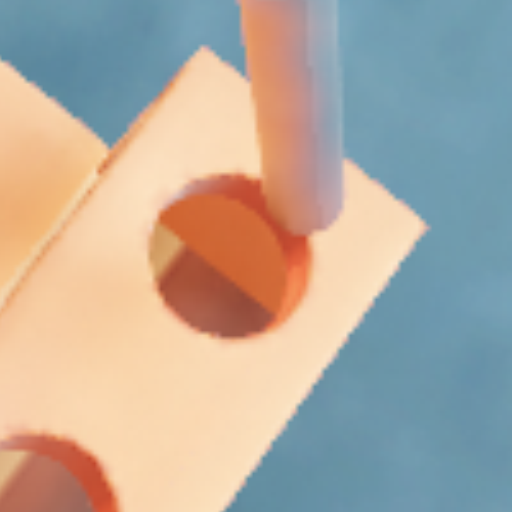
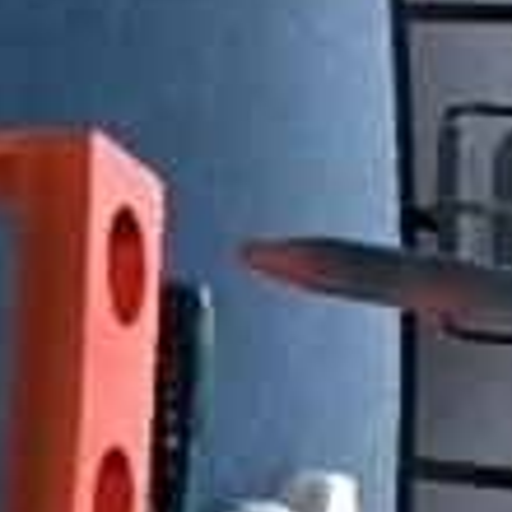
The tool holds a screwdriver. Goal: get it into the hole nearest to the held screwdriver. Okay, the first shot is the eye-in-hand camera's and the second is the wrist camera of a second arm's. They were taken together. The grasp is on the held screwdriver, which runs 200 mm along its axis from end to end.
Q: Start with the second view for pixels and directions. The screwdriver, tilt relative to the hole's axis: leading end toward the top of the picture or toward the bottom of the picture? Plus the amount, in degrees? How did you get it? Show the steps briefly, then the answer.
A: Leading end at [241, 253]
20 mm back along its center line: [422, 282]
If it were straight, that would be at [435, 262]
The difference has a component of 20.8 px toward the bottom of the picture
At about 10.29 px/mm, that's 20.8 / 10.29 = 2.0 mm
Its tail end leans asin(2.0 / 20) = 6° that way, so its leading end points toward the top of the picture
Final answer: 6° up
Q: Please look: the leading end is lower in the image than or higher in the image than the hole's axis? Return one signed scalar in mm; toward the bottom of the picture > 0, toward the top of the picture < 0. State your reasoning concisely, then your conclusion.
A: Leading end at [241, 253], hole at [127, 266]
Gap along the axis ≈ 11.4 mm
Pushed straight in, it lands at [136, 250]
Its miss has a component of 16.5 px toward the top of the picture
Scale that way ≈ 9.53 px/mm
Offset = 16.5 / 9.53 = 1.7 mm
Final answer: -1.7
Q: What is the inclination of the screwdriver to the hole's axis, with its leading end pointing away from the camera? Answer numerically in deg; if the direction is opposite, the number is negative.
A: +14
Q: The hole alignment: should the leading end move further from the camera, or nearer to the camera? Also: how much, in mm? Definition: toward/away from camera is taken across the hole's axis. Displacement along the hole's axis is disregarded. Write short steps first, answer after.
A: The second view: leading end at [241, 253], hole at [127, 266]
The first view: leading end at [307, 222], hole at [230, 255]
Let g be the gap along the axis, d the offset away from the second view's camera, and s the offset downward in the second view
s ≈ -1.7 mm
In the second view it looks 11.7 mm out along the axis: 0.95 g + 0.32 d = 11.7
In the first view it looks 2.0 mm across the axis (down is positive): 0.93 d + 0.38 s = 2.0
Solving: g = 11.4 mm, d = 2.8 mm
Final answer: 2.8 mm nearer
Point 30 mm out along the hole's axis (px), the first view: [325, 170]
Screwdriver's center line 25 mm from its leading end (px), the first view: [300, 141]
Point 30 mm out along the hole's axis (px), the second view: [417, 279]
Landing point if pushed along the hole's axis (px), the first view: [272, 252]
